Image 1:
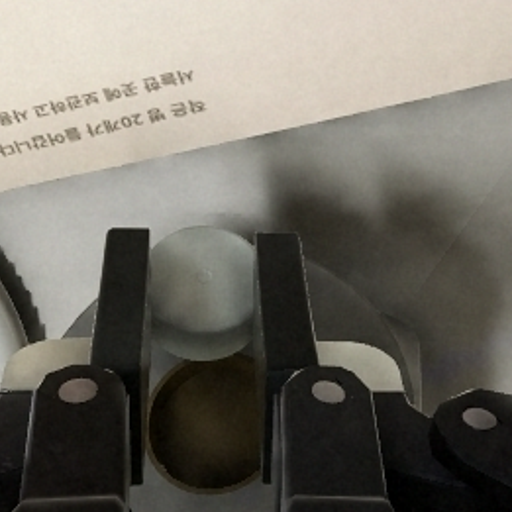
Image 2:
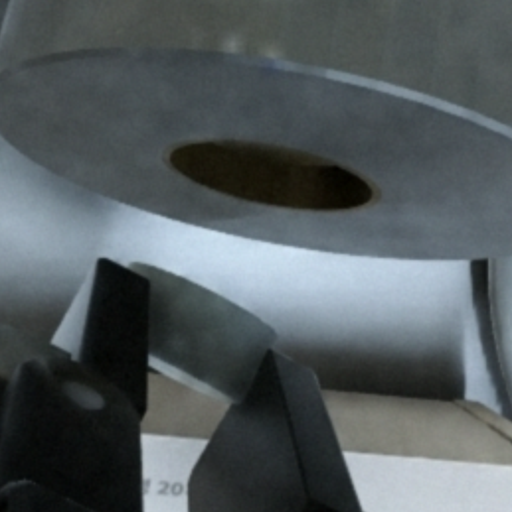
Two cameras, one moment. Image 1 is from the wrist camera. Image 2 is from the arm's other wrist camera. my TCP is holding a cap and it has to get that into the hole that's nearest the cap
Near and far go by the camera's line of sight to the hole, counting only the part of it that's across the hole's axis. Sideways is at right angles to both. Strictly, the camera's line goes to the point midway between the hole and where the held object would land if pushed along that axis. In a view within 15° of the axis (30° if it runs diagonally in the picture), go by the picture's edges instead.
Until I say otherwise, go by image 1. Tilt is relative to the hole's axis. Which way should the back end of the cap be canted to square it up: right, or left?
It should be canted left.
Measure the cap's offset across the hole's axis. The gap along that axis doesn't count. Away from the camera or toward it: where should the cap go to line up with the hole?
Toward it
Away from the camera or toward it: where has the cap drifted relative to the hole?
Away from it
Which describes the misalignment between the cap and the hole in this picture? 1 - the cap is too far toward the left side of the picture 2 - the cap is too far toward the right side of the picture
2
